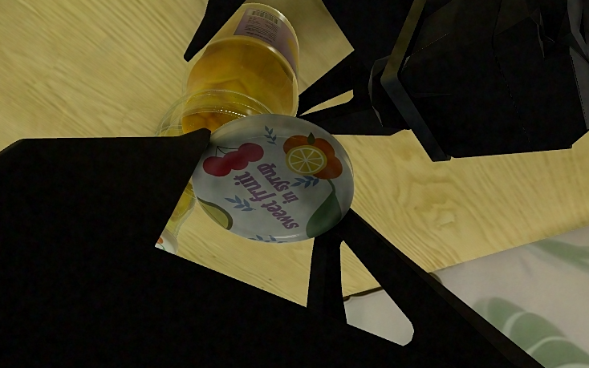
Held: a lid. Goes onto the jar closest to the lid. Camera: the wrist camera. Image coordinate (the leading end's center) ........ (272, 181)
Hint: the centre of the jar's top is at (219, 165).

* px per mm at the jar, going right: 2.5
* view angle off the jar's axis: 43°
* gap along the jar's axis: 6.7 mm
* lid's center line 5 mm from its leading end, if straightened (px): (271, 190)
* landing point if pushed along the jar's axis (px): (273, 169)
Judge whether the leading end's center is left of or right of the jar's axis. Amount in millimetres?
21.4 mm right
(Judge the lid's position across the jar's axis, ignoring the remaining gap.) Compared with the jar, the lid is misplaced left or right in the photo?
Right
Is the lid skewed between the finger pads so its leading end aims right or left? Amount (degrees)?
1° left
